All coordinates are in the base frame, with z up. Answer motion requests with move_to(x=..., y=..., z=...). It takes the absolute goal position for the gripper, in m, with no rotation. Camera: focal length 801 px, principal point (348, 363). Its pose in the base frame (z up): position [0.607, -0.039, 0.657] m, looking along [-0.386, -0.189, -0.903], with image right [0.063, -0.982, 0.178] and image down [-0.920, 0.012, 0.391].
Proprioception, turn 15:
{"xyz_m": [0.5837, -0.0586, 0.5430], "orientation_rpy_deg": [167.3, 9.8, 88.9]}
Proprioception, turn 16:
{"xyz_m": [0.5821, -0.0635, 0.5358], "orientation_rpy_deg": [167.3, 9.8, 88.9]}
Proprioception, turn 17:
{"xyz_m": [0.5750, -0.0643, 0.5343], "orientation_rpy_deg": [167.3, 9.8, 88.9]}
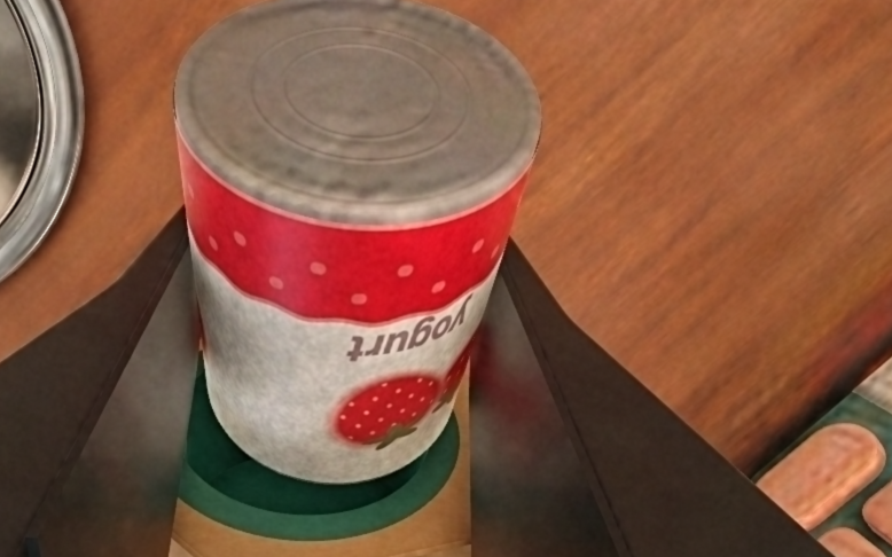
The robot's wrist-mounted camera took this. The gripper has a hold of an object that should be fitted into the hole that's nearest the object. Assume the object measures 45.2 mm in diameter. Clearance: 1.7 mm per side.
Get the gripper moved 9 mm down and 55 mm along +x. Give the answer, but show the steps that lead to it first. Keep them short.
Now at [0.5750, -0.0643, 0.5343]
Move by [0.0550, 0.0000, -0.0090]
x: 0.5750 + 0.0550 = 0.6300
y: -0.0643 + 0.0000 = -0.0643
z: 0.5343 - 0.0090 = 0.5253
Final answer: move_to(x=0.6300, y=-0.0643, z=0.5253)

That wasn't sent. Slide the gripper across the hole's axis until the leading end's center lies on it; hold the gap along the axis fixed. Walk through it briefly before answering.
Now at [0.5750, -0.0643, 0.5343]
Move by [0.0001, 0.0045, -0.0009]
x: 0.5750 + 0.0001 = 0.5751
y: -0.0643 + 0.0045 = -0.0598
z: 0.5343 - 0.0009 = 0.5334
Final answer: move_to(x=0.5751, y=-0.0598, z=0.5334)

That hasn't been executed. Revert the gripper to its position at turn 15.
move_to(x=0.5837, y=-0.0586, z=0.5430)

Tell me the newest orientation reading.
[167.3, 9.8, 88.9]
